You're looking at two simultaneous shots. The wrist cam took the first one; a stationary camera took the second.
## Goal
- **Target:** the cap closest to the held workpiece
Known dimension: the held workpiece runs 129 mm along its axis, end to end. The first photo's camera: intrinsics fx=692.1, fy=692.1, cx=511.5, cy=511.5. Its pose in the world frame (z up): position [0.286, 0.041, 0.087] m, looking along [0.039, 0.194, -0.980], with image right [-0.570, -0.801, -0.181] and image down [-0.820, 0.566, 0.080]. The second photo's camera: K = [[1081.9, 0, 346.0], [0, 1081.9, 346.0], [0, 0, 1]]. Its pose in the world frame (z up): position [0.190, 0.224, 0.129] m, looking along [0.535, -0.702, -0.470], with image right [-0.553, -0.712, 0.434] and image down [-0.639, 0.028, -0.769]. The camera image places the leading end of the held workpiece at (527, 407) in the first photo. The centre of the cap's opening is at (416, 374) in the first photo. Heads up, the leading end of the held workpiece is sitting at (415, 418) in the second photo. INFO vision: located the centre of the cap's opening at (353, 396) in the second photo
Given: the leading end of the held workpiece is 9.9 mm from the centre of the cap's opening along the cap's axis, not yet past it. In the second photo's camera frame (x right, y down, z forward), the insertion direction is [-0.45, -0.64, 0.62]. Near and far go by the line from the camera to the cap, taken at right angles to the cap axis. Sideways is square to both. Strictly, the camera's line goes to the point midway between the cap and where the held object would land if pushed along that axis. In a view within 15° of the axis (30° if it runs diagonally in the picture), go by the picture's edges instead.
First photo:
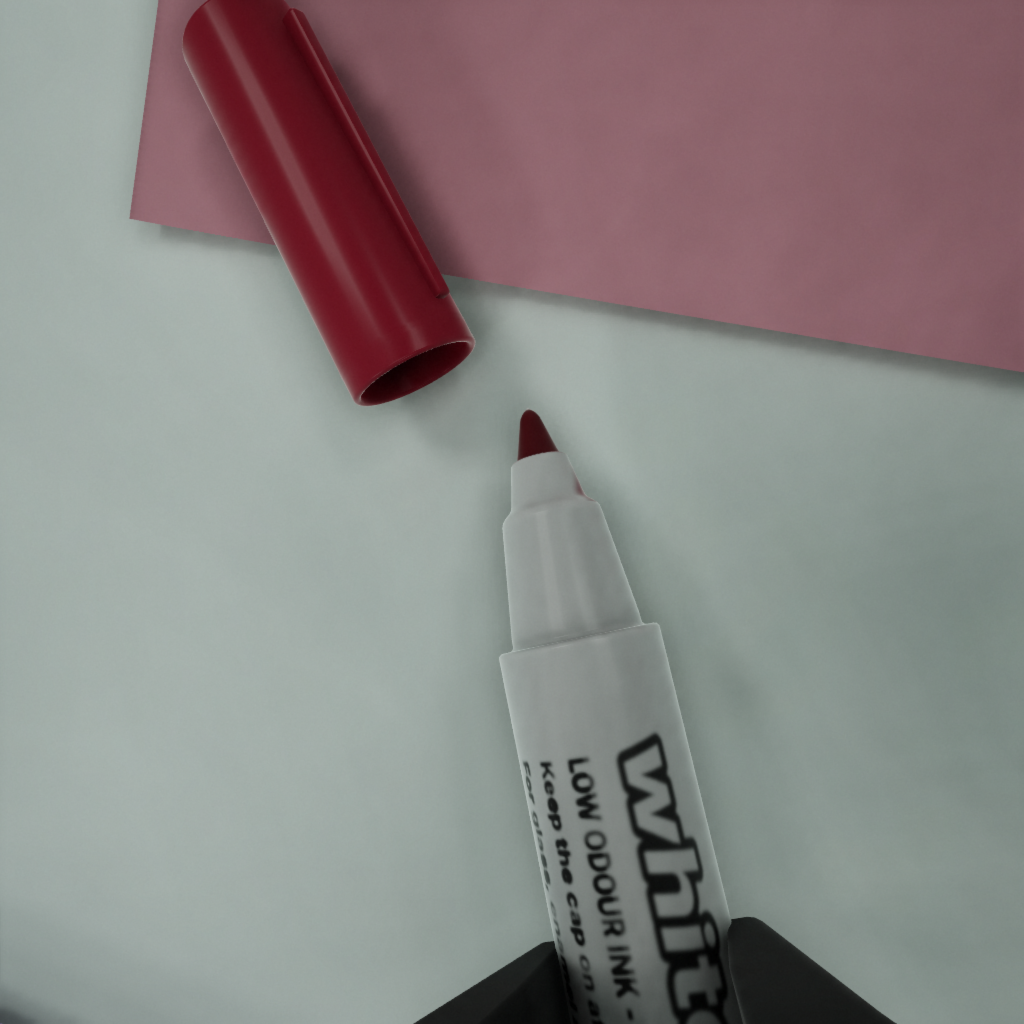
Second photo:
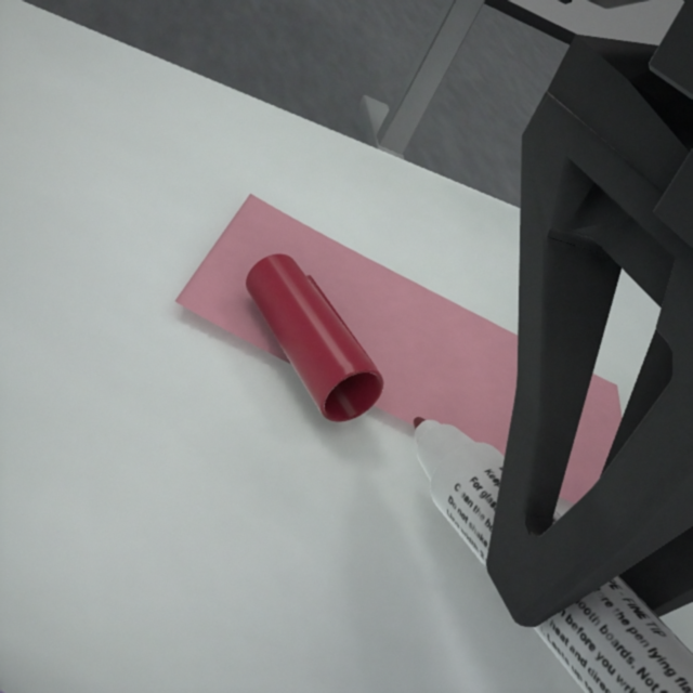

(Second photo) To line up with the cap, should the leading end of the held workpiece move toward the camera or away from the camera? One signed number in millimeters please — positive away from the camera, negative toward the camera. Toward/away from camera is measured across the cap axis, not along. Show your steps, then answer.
The second photo: leading end at (415, 418), cap at (353, 396)
The first photo: leading end at (527, 407), cap at (416, 374)
Let g be the gap along the axis, d the offset away from the second photo's camera, and s the offset to the right in the second photo
s ≈ 8.4 mm
In the second photo it looks 11.5 mm out along the axis: 0.81 g + 0.58 d - 0.01 s = 11.5
In the first photo it looks 8.9 mm across the axis (right is positive): 0.91 d + 0.41 s = 8.9
Solving: g = 10.0 mm, d = 6.0 mm
Answer: -6.0

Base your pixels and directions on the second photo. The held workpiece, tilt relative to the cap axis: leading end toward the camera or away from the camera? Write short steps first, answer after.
If it were straight, the held workpiece would be seen about 57° from end-on
It's seen about 38° from end-on
Its rear end leans 57 - 38 = 19° toward the camera, so its leading end points away from the camera
Answer: Away

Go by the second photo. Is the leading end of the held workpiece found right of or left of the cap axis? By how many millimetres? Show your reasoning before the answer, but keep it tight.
Leading end at (415, 418), cap at (353, 396)
Gap along the axis ≈ 9.9 mm
Pushed straight in, it lands at (393, 388)
Its miss has a component of 37.9 px right
Scale that way ≈ 4.52 px/mm
Offset = 37.9 / 4.52 = 8.4 mm
Answer: Right, 8.4 mm
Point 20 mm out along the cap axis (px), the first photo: (497, 528)
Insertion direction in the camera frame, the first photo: [-0.46, -0.89, 0.01]
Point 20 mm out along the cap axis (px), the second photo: (397, 461)
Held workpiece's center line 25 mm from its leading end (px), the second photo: (466, 477)
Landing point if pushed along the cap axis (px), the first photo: (484, 326)

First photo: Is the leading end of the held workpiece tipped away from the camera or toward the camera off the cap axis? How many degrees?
Away, 12°
